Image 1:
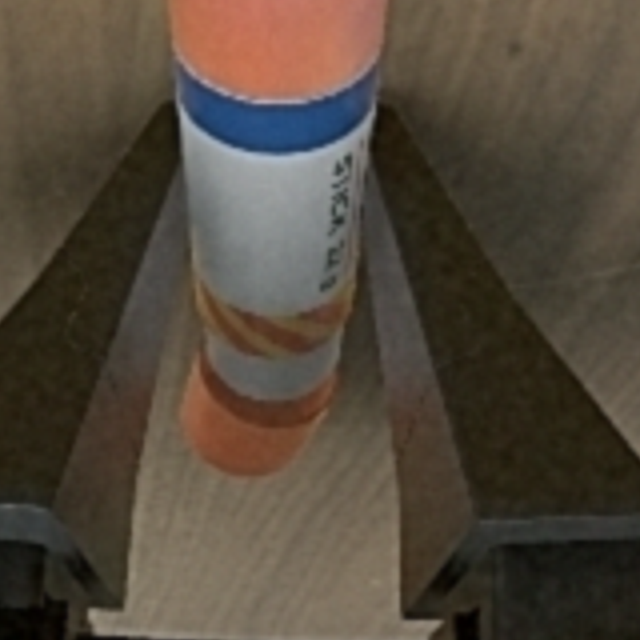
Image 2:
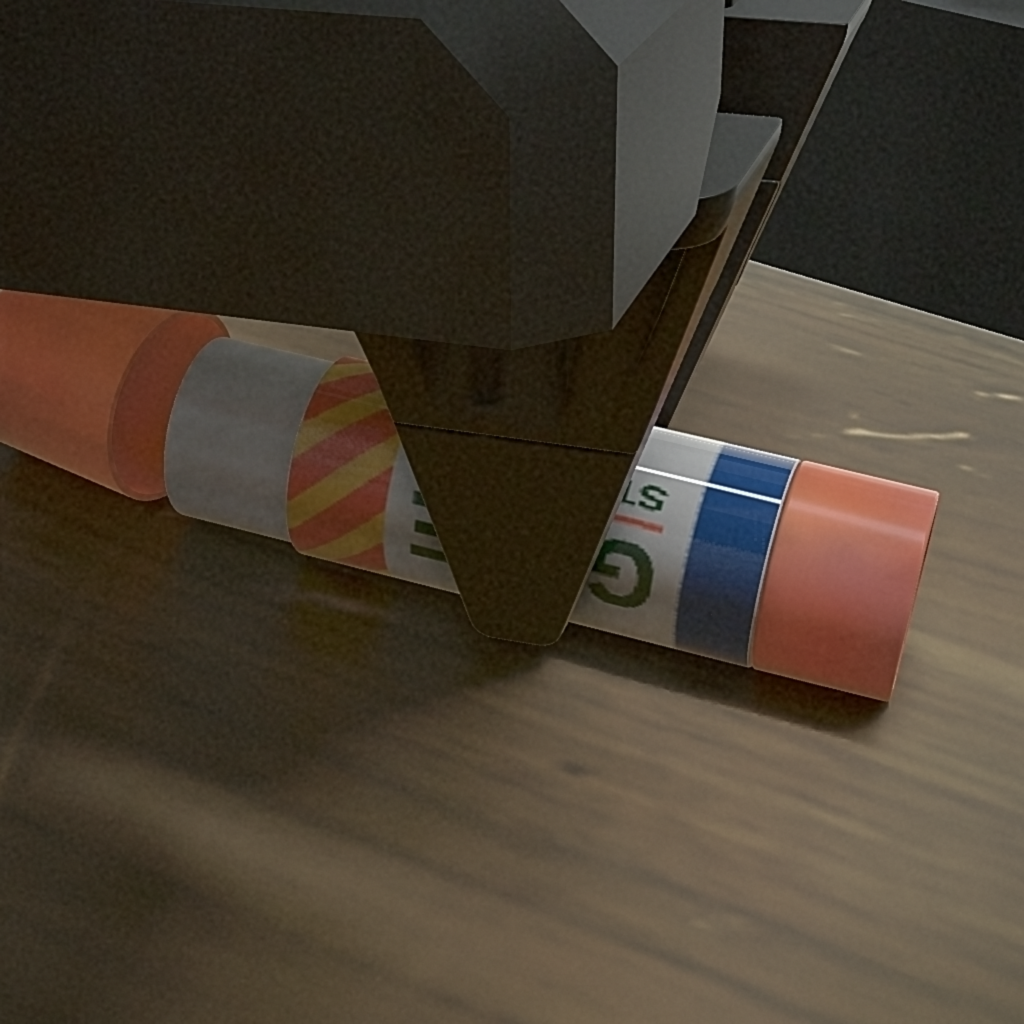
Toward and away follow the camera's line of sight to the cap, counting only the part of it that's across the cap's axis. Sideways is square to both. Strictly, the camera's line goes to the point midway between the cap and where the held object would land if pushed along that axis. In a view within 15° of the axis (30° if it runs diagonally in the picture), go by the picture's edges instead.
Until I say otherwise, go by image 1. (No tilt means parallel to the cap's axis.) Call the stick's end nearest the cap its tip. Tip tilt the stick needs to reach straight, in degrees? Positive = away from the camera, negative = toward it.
-5°
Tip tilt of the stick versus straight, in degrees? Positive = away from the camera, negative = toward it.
+5°
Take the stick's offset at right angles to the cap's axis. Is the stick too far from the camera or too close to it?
Too far from the camera, by 1.4 mm.
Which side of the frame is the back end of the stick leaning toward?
Left
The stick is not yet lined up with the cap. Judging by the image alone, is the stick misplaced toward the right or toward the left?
Toward the left
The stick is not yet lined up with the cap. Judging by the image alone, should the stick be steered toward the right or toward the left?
Toward the right
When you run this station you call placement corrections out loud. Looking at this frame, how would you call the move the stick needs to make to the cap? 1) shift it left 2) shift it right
2
